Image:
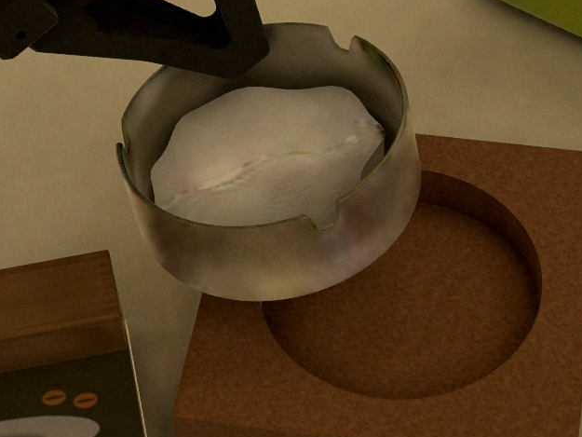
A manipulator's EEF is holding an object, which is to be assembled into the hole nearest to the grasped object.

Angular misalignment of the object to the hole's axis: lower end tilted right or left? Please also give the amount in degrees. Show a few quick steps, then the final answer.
Lower end at x=279, y=196
30 mm back along its center line: x=259, y=121
If it were straight, that would be at x=273, y=129
The difference has a component of 13.8 px left
At about 3.65 px/mm, that's 13.8 / 3.65 = 3.8 mm
Its top leans asin(3.8 / 30) = 7° that way, so its lower end points right
Answer: 7 degrees right
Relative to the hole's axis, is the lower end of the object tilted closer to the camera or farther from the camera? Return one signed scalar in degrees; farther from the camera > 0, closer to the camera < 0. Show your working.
Lower end at x=279, y=196
30 mm back along its center line: x=259, y=121
If it were straight, that would be at x=273, y=129
The difference has a component of 10.0 px farther from the camera
At about 2.81 px/mm, that's 10.0 / 2.81 = 3.6 mm
Its top leans asin(3.6 / 30) = 7° that way, so its lower end points closer to the camera
Answer: -7
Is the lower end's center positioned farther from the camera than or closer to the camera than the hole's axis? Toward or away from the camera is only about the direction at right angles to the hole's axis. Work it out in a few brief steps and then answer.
Lower end at x=279, y=196, hole at x=398, y=279
Gap along the axis ≈ 28.0 mm
Pushed straight in, it lands at x=284, y=254
Its miss has a component of 30.1 px farther from the camera
Scale that way ≈ 2.76 px/mm
Offset = 30.1 / 2.76 = 10.9 mm
Answer: Farther
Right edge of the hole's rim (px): x=541, y=272
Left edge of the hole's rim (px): x=257, y=285
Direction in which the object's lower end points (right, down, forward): [0.23, 0.67, 0.71]
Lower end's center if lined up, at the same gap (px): x=398, y=221
